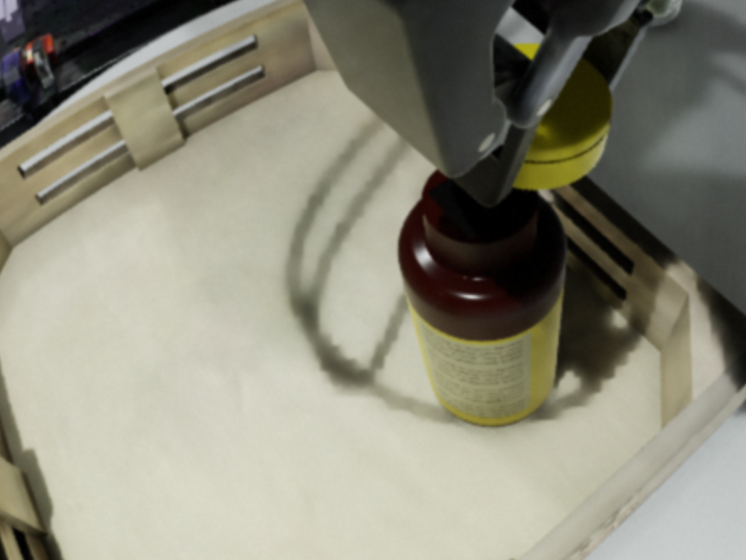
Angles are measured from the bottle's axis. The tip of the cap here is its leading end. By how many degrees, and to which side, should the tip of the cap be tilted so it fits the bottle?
4° to the right
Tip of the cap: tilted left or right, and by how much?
Left by 4°
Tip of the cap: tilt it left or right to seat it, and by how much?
Right by 4°
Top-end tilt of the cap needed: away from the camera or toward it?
The top end needs tilting 3° away from the camera.
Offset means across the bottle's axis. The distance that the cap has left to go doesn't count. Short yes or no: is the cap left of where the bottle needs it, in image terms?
No
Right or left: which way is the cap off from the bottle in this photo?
It's off to the right.
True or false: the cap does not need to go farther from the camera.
True
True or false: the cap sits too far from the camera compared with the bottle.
True
